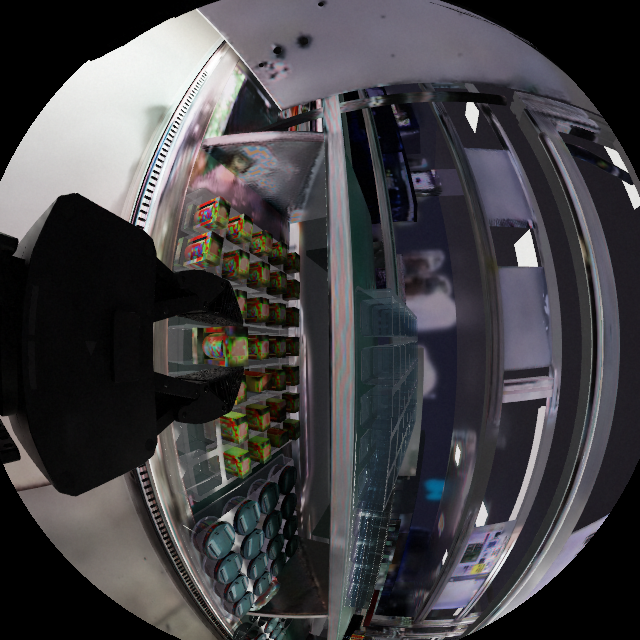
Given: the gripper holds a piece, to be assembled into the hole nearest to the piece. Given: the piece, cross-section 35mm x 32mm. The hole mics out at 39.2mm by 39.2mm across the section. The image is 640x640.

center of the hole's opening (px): x=198, y=345
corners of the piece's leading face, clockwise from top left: x=191, y=331, x=218, y=332, x=218, y=358, x=192, y=359
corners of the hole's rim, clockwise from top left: x=184, y=323, x=213, y=326, x=212, y=364, x=183, y=365
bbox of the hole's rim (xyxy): [183, 323, 213, 365]
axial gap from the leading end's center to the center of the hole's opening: 15.7 mm
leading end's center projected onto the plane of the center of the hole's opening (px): x=195, y=345
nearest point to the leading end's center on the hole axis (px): x=209, y=345
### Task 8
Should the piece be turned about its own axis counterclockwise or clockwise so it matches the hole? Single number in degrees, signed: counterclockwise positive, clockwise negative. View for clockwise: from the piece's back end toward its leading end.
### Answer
-1.6
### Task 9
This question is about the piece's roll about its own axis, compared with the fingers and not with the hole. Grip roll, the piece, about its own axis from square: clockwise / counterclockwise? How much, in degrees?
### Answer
counterclockwise, 0.5 deg
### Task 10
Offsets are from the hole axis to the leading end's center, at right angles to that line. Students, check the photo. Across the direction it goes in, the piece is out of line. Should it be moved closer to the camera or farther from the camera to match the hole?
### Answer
Farther
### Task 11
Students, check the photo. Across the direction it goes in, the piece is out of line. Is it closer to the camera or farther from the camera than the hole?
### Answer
Closer
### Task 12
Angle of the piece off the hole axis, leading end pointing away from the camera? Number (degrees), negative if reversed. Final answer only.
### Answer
10.8
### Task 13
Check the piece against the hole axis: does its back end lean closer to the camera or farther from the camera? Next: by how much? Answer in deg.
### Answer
closer, 10.8 deg
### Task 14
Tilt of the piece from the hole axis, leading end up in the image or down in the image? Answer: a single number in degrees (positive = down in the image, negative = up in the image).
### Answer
0.3
